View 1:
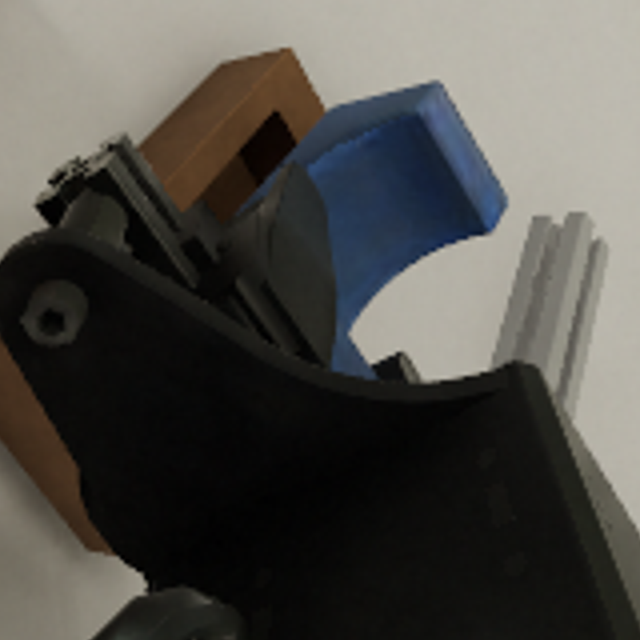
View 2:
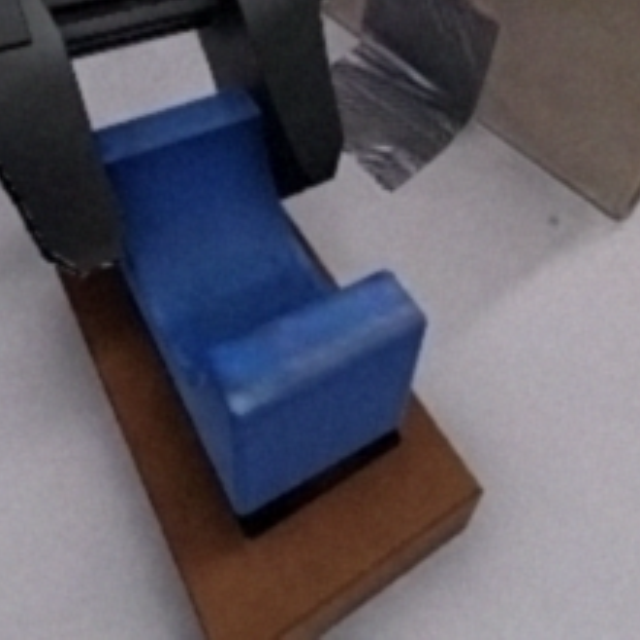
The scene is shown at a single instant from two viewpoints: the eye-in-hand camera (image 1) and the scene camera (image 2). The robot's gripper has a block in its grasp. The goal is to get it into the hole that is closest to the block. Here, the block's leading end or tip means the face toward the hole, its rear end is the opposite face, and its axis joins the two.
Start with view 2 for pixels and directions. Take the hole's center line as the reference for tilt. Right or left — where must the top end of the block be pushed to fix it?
It must be pushed to the left.
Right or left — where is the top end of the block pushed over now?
It is pushed over to the right.
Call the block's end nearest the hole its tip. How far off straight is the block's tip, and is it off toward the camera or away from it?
5°, toward the camera
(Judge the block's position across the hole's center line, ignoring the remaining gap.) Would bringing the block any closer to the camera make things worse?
Yes
